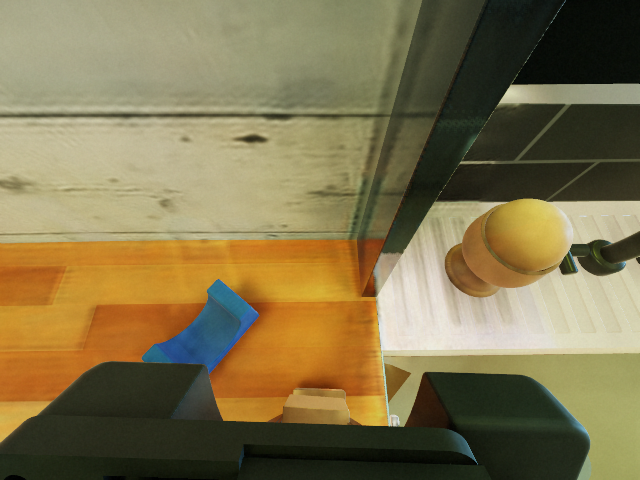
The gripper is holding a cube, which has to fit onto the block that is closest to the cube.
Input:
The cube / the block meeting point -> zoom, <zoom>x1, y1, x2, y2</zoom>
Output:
<zoom>230, 340, 370, 480</zoom>
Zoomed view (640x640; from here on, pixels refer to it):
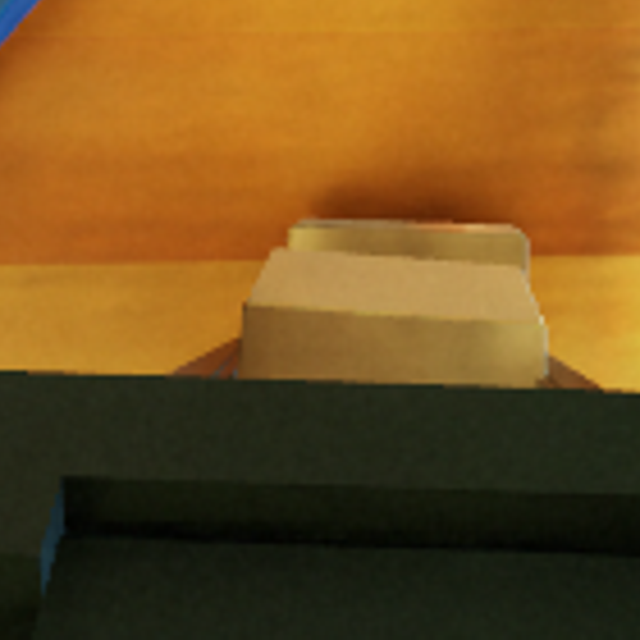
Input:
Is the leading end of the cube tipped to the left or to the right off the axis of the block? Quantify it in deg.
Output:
Unclear from this view: probably between 21° left and 8° right. I'd look again from closer, or from another side.
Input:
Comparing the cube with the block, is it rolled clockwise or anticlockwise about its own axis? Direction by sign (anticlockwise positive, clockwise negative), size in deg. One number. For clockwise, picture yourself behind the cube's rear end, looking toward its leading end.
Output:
-2
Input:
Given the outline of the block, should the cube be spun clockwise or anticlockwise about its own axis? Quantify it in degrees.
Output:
Anticlockwise, 2°
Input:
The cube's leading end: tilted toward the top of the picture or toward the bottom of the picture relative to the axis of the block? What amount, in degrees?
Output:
Hard to tell from this view: probably between 29° up and 0°. A closer look or another angle would help.
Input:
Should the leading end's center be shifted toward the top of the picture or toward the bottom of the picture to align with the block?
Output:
Up
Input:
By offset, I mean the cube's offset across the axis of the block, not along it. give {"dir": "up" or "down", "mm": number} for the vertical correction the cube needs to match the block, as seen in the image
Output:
{"dir": "up", "mm": 2.2}
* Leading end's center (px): [387, 399]
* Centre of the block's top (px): [404, 362]
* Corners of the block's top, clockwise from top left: [286, 222], [530, 231], [531, 514], [268, 504]
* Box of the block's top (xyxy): [268, 222, 531, 514]
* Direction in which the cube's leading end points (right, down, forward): [-0.01, 0.33, 0.94]
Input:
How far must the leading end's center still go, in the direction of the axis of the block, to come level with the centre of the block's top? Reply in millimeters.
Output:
Unclear from nearly end-on: probably 2 to 22 mm. A look from the side would settle it.
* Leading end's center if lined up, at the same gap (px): [404, 377]
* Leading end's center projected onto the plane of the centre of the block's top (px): [388, 383]
